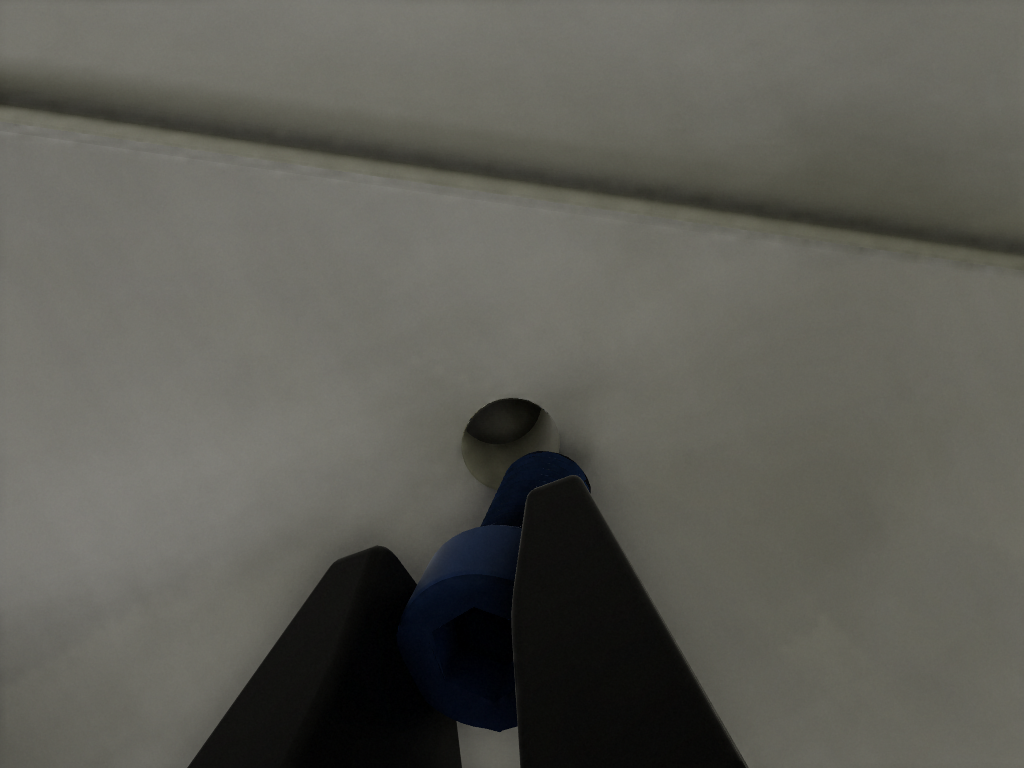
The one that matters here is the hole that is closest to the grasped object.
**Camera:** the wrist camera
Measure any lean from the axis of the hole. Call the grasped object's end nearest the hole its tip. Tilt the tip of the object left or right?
Left

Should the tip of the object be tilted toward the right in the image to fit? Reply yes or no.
no

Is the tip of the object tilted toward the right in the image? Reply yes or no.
yes

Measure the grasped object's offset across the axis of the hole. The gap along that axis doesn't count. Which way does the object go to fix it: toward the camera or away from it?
Toward the camera, 4.0 mm.

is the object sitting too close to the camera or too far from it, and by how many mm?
too far from the camera, 4.0 mm

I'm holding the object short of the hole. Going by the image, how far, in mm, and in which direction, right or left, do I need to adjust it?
1.9 mm, left
